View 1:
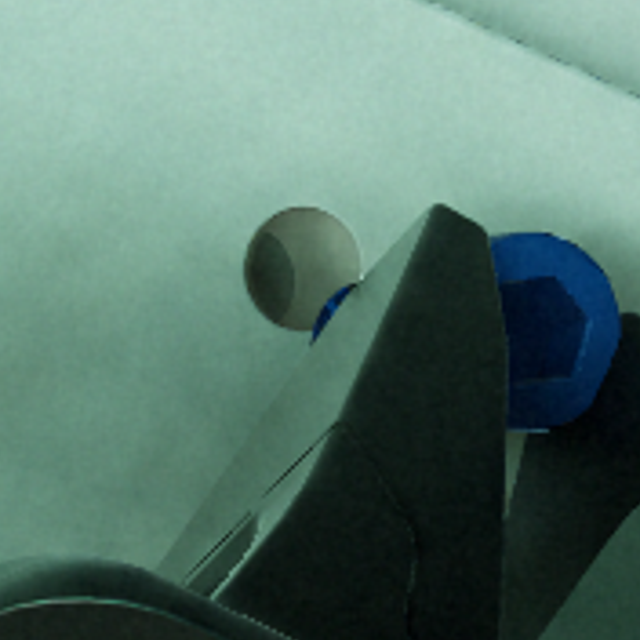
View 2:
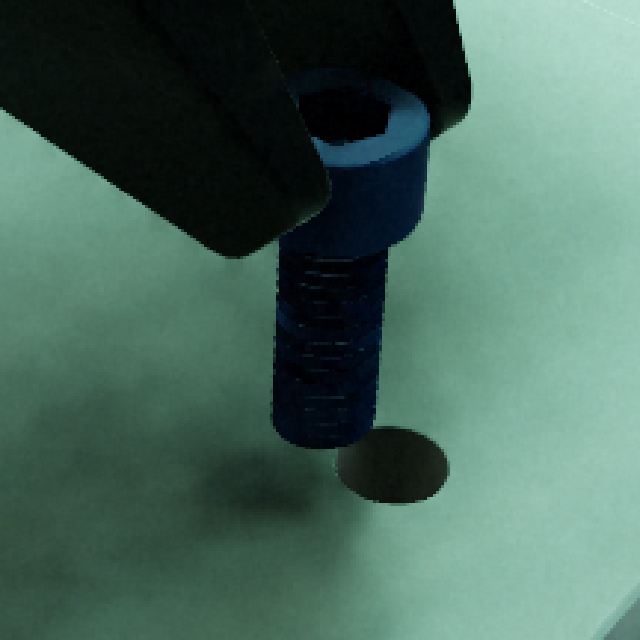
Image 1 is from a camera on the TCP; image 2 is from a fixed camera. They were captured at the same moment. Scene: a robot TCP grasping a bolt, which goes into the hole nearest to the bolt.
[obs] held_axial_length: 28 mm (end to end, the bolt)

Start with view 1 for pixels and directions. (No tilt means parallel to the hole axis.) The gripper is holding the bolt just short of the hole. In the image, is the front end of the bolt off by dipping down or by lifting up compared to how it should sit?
up

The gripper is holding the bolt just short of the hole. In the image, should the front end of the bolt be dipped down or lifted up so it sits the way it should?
down

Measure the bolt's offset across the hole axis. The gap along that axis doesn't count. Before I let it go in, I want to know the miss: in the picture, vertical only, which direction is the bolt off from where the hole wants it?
Down

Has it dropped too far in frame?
Yes

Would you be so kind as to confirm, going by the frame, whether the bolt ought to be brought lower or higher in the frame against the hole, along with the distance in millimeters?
Higher, 5.7 mm

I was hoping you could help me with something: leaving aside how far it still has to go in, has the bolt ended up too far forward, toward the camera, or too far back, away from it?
back

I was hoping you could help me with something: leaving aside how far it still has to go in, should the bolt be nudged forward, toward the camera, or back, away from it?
forward

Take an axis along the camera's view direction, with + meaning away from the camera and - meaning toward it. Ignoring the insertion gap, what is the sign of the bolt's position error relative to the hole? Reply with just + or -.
+
